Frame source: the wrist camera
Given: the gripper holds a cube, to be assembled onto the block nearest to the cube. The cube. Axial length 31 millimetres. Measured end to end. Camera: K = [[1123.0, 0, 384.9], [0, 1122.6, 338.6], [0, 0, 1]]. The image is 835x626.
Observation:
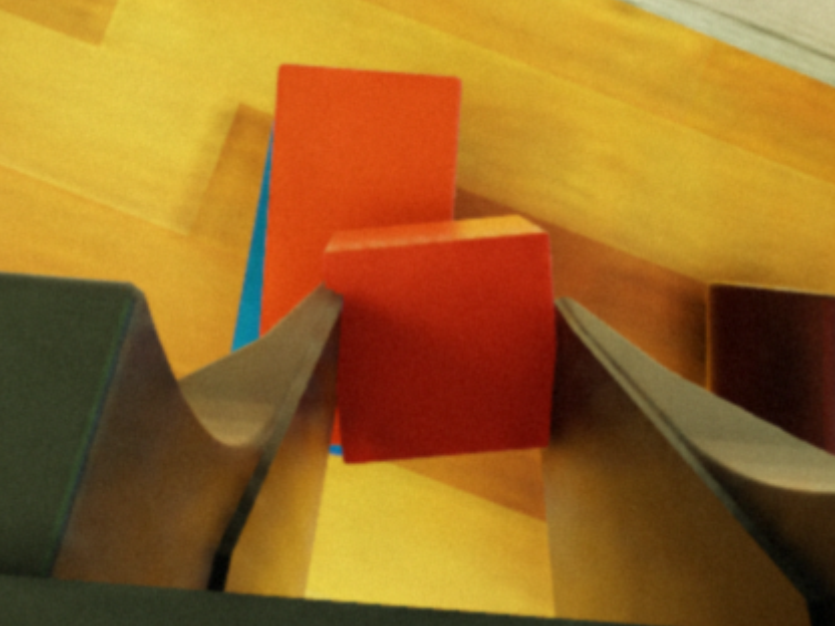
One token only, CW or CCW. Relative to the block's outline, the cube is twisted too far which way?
CCW
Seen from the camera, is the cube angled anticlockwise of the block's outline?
Yes
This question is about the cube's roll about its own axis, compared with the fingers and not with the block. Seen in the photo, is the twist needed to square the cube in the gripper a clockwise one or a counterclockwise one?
It's a clockwise twist.
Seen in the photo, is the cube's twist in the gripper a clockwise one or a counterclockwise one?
It's a counterclockwise twist.
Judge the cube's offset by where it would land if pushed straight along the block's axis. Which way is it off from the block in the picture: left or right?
Right
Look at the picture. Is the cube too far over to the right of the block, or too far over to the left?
right
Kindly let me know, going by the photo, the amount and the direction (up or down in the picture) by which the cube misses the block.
Down, 9.1 mm
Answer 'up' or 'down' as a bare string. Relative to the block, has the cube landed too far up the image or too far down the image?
down
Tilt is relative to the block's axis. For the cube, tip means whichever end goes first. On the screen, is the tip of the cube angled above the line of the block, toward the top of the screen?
Yes
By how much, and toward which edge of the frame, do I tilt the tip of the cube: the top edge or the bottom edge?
10° toward the bottom edge
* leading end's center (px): [434, 313]
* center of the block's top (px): [357, 256]
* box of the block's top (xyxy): [250, 60, 464, 452]
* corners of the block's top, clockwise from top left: [277, 60], [464, 74], [438, 452], [250, 440]
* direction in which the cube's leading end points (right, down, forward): [0.00, -0.17, 0.99]
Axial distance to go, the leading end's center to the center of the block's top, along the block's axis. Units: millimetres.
Can't tell exactly from nearly end-on: roughly 2 to 21 mm. A side view would settle it.
